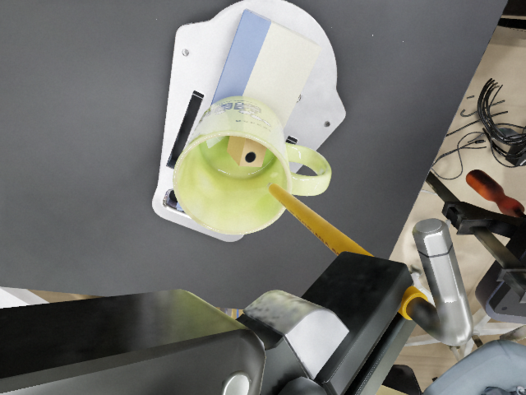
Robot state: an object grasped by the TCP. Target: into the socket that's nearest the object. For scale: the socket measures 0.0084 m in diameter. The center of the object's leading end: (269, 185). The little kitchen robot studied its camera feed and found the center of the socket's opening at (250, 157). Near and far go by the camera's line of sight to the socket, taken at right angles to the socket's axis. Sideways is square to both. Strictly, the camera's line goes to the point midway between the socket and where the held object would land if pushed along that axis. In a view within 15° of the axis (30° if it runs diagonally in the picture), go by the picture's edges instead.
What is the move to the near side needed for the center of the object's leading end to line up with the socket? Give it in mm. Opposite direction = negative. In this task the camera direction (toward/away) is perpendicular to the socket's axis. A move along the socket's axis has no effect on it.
-4.1
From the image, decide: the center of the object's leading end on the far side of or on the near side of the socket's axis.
Near side
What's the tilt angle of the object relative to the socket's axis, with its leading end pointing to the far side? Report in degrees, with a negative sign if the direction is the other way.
23
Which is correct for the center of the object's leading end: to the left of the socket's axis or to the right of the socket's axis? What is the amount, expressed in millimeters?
Left, 3.3 mm
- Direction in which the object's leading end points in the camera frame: [-0.23, -0.24, 0.94]
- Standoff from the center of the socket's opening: 43.7 mm
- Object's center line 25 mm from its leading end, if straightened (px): (287, 206)
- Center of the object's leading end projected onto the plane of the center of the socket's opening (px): (244, 157)
